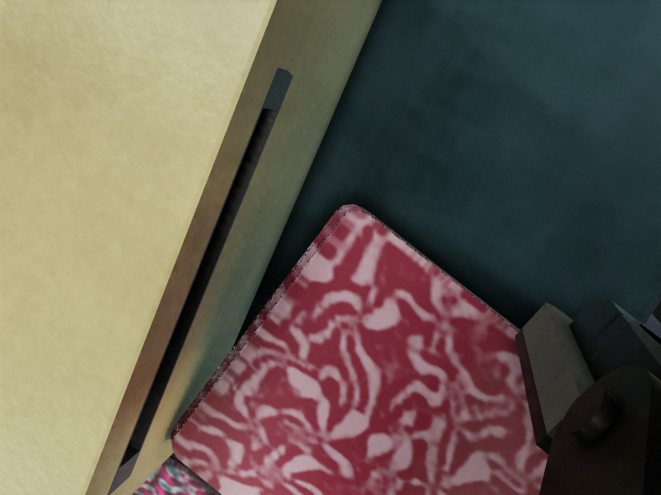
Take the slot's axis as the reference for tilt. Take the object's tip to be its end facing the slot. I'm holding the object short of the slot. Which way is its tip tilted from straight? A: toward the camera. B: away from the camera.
A

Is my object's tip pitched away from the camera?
No.

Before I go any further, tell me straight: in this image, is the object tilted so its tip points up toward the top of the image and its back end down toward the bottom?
Yes

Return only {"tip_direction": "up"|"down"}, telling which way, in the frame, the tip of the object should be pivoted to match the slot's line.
{"tip_direction": "down"}

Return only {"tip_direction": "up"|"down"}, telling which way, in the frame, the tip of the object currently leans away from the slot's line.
{"tip_direction": "up"}

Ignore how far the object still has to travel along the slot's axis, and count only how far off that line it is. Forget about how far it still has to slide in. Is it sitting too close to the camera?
No

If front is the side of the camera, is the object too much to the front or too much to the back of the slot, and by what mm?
Too much to the back, 15 mm.

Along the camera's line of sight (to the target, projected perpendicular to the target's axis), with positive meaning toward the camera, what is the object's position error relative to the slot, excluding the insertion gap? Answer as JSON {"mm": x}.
{"mm": -15}
